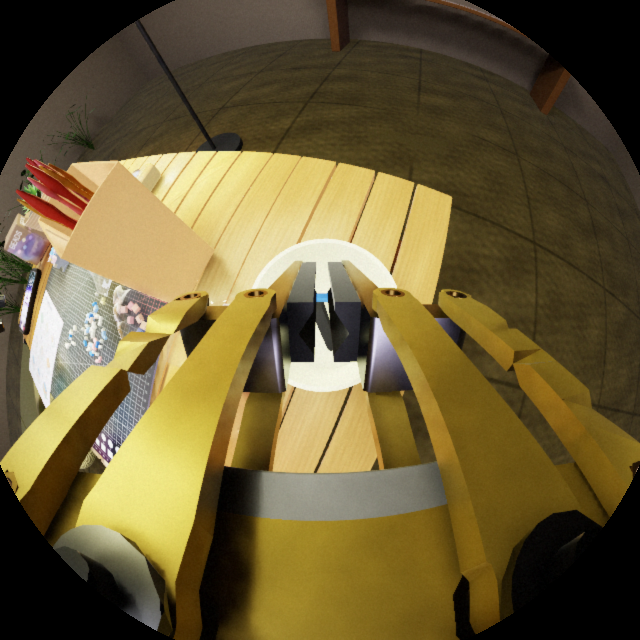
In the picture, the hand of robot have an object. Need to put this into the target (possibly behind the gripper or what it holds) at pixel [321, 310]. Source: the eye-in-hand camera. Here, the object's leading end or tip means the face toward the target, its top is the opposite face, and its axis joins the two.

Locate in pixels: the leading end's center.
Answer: (322, 298)
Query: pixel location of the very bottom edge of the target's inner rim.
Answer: (321, 386)
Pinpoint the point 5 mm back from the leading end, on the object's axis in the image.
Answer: (322, 296)
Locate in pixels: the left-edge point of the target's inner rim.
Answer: (250, 312)
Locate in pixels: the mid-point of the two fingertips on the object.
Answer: (322, 280)
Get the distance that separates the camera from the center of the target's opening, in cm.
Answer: 14.4 cm
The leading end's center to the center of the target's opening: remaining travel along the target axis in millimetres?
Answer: Can't tell exactly from nearly end-on: probably 0 to 11 mm. A side view would settle it.
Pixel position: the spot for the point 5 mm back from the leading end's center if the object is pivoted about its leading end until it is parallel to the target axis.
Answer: (321, 296)
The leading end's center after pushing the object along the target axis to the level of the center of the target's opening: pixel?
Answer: (323, 301)
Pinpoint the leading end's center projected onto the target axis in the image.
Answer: (320, 307)
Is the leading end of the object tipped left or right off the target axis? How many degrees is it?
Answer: 6 deg left
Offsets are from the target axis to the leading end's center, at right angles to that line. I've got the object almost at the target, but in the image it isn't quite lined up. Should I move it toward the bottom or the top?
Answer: bottom
